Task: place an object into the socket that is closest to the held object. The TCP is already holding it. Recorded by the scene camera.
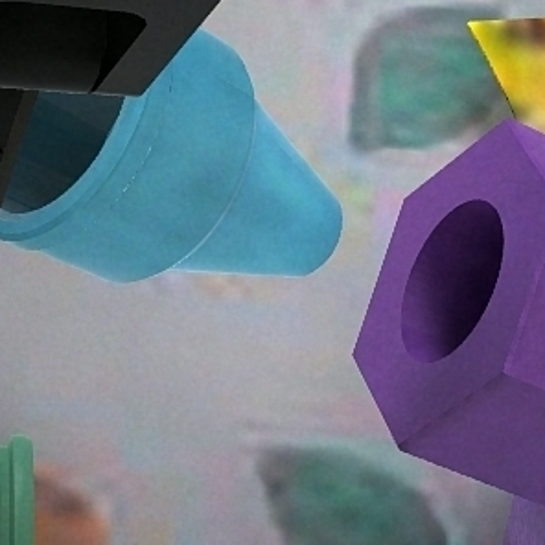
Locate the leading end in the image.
[314, 236]
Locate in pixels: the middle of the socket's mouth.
[451, 280]
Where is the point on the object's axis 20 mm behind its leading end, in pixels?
[195, 176]
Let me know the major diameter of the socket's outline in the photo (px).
174
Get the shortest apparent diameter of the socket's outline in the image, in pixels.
84
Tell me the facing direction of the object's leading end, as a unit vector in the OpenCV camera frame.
[0.66, 0.35, 0.67]
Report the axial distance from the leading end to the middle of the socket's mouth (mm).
21.5
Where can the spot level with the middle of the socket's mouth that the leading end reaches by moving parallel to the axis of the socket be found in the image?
[454, 295]
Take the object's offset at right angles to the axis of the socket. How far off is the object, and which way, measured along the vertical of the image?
1.6 mm toward the bottom
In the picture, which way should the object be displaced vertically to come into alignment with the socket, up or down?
Up
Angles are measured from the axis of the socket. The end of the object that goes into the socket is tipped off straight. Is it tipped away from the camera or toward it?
away
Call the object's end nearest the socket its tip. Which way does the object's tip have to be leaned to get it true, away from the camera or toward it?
Toward
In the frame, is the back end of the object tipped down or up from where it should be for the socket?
up
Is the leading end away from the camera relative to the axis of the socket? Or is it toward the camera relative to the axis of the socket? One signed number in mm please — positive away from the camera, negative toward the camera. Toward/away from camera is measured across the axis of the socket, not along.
-2.3
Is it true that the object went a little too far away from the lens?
No
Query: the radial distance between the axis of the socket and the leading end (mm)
2.8
